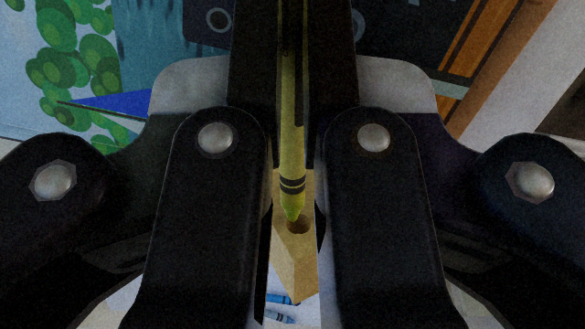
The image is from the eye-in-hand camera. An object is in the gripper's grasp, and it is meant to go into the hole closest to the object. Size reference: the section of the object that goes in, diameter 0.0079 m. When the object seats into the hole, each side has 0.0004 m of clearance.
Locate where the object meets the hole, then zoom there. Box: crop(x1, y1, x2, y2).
crop(260, 130, 360, 230)
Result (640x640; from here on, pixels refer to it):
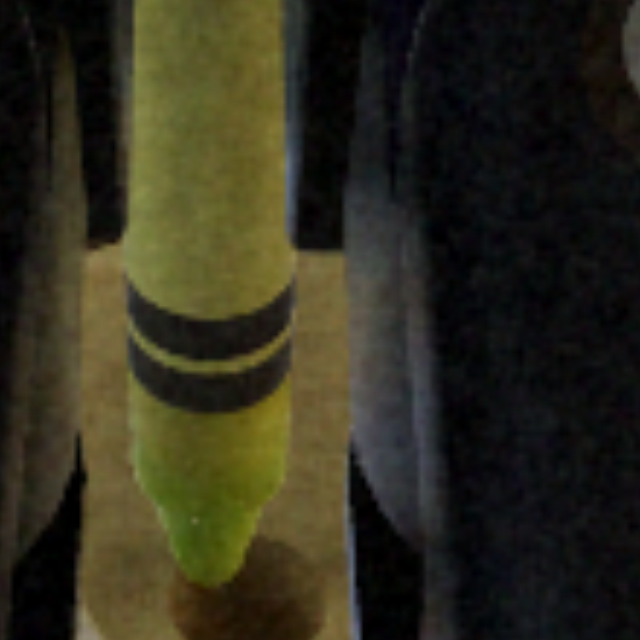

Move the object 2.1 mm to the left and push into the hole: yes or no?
No. That move goes the wrong way. Shift the object 2.1 mm to the right. Then push it straight in.
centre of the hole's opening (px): (248, 599)
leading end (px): (209, 571)
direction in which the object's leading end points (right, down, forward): [0.00, 0.71, 0.70]
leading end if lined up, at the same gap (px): (248, 572)
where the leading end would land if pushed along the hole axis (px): (209, 597)
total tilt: 0.5°
